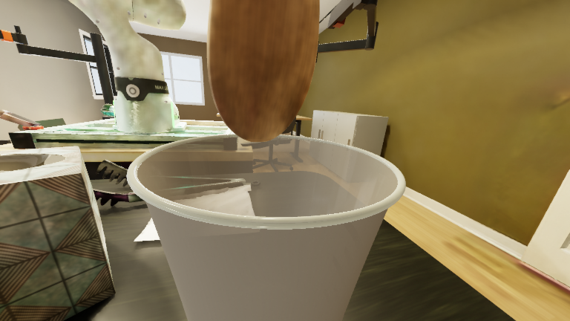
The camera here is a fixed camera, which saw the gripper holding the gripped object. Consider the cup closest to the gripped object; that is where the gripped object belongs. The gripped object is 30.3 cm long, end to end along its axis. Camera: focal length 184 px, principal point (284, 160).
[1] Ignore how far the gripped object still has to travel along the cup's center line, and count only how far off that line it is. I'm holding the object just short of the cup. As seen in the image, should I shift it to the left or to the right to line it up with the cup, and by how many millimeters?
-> To the right, 8.4 mm
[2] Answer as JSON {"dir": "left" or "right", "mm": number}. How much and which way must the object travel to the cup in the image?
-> {"dir": "right", "mm": 8.4}
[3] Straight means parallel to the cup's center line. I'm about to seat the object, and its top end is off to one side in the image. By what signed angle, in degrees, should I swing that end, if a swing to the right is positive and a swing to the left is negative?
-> -3°
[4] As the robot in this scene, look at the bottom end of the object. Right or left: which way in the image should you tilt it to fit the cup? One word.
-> right
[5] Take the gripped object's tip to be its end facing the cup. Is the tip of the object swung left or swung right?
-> It's swung left.
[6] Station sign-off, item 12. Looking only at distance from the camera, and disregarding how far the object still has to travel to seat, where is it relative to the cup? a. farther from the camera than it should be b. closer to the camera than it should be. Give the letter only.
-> a
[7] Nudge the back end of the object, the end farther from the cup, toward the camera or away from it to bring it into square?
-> Away from it
